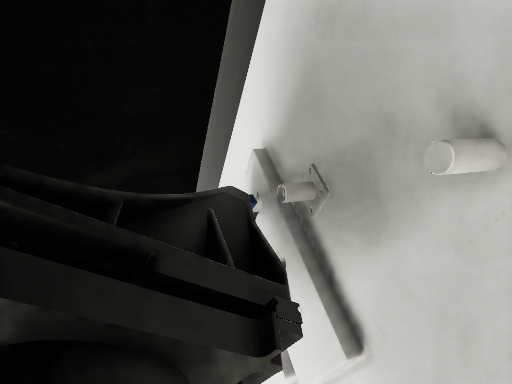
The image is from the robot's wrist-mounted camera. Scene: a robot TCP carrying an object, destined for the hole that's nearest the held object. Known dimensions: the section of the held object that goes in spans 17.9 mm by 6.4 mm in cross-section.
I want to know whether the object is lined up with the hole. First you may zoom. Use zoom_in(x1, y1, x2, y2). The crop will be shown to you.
zoom_in(200, 170, 300, 270)
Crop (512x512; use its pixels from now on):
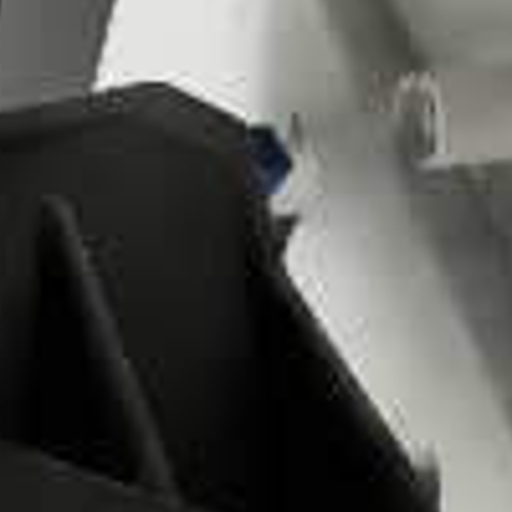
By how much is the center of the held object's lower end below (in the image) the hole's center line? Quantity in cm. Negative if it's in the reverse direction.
-0.04
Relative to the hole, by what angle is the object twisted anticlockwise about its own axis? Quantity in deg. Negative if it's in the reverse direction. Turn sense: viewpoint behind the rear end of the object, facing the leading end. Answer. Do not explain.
1.9
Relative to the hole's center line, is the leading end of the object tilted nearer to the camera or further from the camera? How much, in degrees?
23.0° further
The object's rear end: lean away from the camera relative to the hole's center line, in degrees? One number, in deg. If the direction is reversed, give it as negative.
-23.0
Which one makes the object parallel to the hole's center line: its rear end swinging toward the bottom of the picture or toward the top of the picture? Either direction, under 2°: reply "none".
down
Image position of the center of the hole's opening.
(283, 196)
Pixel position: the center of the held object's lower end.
(241, 197)
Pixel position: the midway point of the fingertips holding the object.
(137, 173)
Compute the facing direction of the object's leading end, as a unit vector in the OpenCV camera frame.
[0.70, 0.02, 0.71]
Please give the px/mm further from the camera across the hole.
3.3
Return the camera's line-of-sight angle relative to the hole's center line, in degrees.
67.5
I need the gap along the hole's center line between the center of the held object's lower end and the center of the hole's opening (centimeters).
0.50
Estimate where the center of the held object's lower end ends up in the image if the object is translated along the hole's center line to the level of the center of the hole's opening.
(282, 192)
